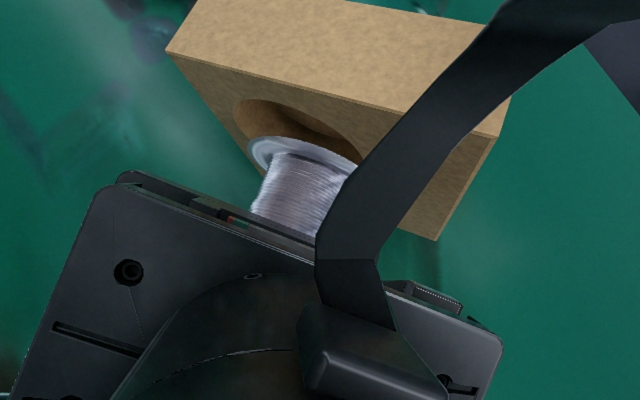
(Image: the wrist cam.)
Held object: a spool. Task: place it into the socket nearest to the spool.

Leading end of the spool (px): (312,172)
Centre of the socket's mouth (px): (298,145)
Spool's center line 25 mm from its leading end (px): (293,218)
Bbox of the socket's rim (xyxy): [232, 99, 365, 180]
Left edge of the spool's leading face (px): (247,144)
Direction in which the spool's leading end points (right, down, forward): [0.34, -0.90, 0.28]
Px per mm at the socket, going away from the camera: 0.8
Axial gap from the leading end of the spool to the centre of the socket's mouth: 7 mm
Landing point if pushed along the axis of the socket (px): (317,160)
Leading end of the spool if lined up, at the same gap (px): (292,157)
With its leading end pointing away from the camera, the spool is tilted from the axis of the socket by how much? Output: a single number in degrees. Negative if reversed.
2
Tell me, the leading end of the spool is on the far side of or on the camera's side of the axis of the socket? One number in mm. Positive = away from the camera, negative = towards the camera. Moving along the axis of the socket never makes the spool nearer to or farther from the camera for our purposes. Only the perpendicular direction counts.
6
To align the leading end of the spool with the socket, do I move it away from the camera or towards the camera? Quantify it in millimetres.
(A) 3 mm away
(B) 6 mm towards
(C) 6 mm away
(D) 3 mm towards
B
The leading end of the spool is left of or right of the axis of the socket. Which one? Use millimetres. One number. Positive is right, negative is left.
12
